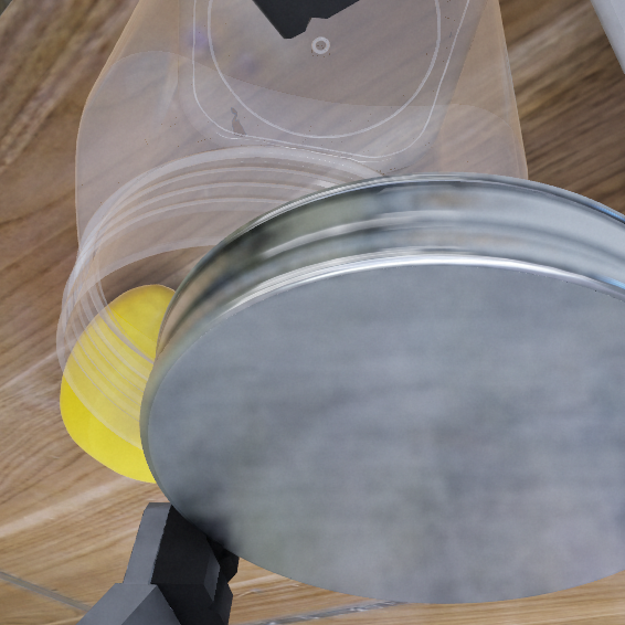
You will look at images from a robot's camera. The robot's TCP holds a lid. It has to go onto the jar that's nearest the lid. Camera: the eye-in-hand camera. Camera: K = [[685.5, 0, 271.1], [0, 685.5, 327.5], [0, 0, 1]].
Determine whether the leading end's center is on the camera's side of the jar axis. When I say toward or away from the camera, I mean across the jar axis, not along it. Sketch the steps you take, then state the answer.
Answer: Leading end at (416, 399), jar at (263, 393)
Gap along the axis ≈ 6.2 mm
Pushed straight on, it lands at (416, 368)
Its miss has a component of 39.5 px towards the camera
Scale that way ≈ 3.35 px/mm
Offset = 39.5 / 3.35 = 11.8 mm
Answer: Yes
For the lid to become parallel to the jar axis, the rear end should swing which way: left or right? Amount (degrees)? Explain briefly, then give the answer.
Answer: Leading end at (416, 399)
10 mm back along its center line: (418, 451)
If it were straight, that would be at (417, 454)
The difference has a component of 0.8 px right
At about 6.82 px/mm, that's 0.8 / 6.82 = 0.1 mm
Its rear end leans asin(0.1 / 10) = 1° that way, so its leading end points left
Answer: Left, 1°
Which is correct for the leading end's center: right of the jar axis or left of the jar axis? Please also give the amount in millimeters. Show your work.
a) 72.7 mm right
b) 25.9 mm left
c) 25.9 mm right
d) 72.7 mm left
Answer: Leading end at (416, 399), jar at (263, 393)
Gap along the axis ≈ 6.2 mm
Pushed straight on, it lands at (416, 368)
Its miss has a component of 150.1 px right
Scale that way ≈ 5.8 px/mm
Offset = 150.1 / 5.8 = 25.9 mm
Answer: c
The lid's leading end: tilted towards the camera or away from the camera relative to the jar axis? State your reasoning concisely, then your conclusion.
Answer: If it were straight, the lid would be seen about 56° from end-on
It's seen about 50° from end-on
Its rear end leans 56 - 50 = 6° towards the camera, so its leading end points away from the camera
Answer: Away
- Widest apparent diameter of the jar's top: 431 px
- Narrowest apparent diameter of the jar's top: 244 px
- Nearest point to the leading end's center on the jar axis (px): (258, 423)
